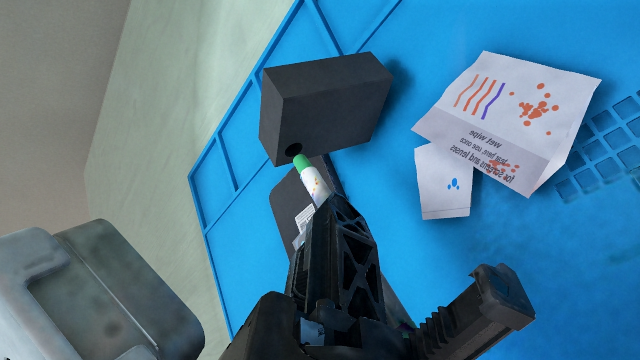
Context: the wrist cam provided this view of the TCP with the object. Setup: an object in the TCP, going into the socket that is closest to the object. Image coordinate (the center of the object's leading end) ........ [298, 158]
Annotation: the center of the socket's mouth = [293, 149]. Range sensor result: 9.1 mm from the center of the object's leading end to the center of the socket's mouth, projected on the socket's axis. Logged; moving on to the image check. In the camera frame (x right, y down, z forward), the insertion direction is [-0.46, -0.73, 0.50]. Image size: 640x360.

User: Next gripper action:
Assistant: Tilt the object's back end 8° to the far side, pivoting on its leading end. Shift the object 0.36 cm to the far side. Then push it straight in.
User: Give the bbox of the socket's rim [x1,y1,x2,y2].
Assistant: [284, 142, 302, 156]
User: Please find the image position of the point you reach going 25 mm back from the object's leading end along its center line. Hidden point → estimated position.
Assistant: [318, 191]
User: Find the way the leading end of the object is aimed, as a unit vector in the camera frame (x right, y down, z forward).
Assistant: [-0.42, -0.67, 0.61]
